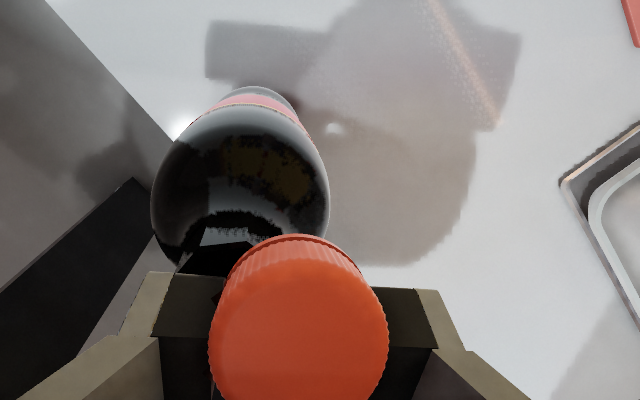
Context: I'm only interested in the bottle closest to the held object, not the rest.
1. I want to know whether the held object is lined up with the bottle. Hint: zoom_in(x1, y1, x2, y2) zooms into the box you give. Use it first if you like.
zoom_in(140, 50, 490, 400)
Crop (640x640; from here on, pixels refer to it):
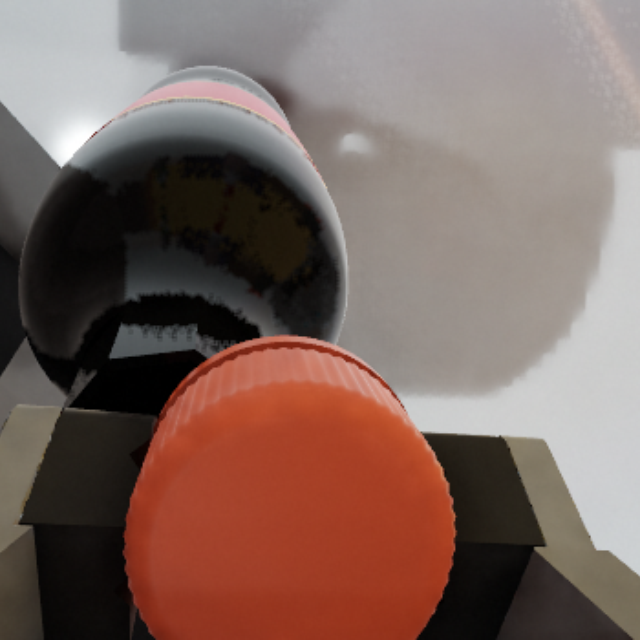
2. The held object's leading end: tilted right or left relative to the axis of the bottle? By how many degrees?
2 degrees right
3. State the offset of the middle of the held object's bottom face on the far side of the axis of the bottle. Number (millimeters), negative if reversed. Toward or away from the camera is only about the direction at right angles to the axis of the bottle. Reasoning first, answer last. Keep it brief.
Leading end at [283, 465], bottle at [167, 443]
Gap along the axis ≈ 5.0 mm
Pushed straight on, it lands at [280, 441]
Its miss has a component of 1.0 px to the far side
Scale that way ≈ 7.24 px/mm
Offset = 1.0 / 7.24 = 0.1 mm
Answer: 0.1
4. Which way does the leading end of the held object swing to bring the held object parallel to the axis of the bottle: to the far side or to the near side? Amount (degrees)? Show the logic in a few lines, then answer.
If it were straight, the held object would be seen about 34° from end-on
It's seen about 20° from end-on
Its back end leans 34 - 20 = 14° to the near side, so its leading end points to the far side
Answer: 14 degrees to the near side
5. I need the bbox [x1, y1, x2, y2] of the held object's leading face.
[148, 335, 413, 592]
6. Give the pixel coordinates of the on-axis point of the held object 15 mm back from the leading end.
[290, 520]
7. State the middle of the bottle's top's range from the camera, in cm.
9.1 cm
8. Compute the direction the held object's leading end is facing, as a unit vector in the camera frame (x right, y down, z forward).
[-0.11, -0.08, 0.99]
